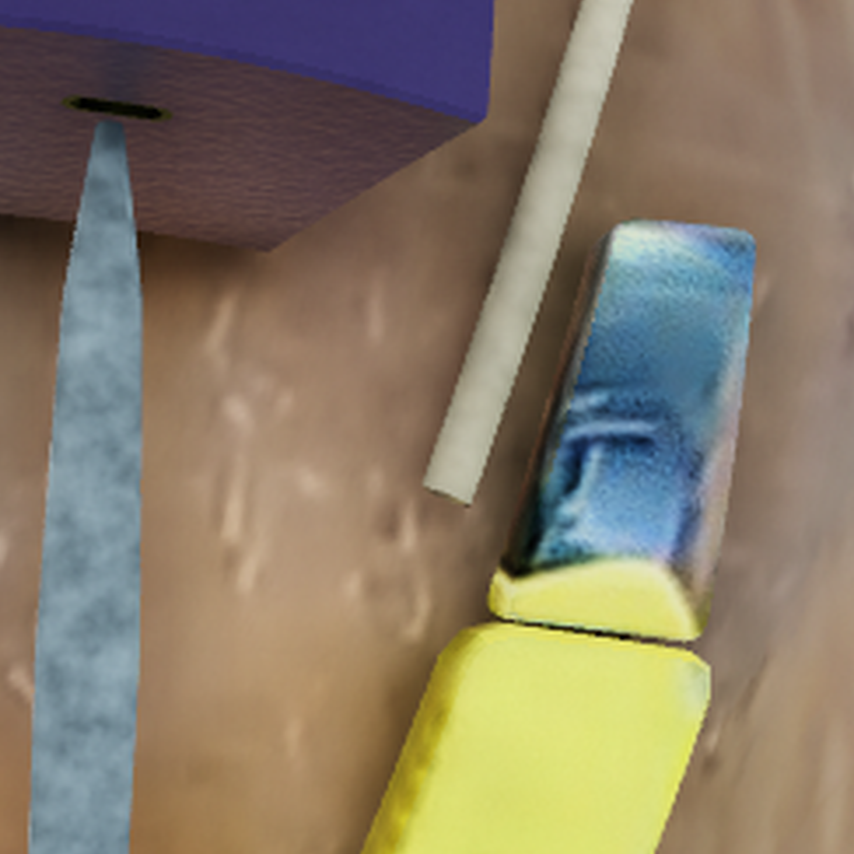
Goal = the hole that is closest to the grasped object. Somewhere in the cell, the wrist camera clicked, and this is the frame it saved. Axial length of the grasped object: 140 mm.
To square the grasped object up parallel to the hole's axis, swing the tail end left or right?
Left
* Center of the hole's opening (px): (117, 108)
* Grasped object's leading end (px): (109, 124)
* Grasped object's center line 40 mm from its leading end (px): (84, 728)
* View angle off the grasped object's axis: 70°
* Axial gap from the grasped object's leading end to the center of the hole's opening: 1.1 mm
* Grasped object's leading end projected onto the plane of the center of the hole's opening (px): (111, 110)
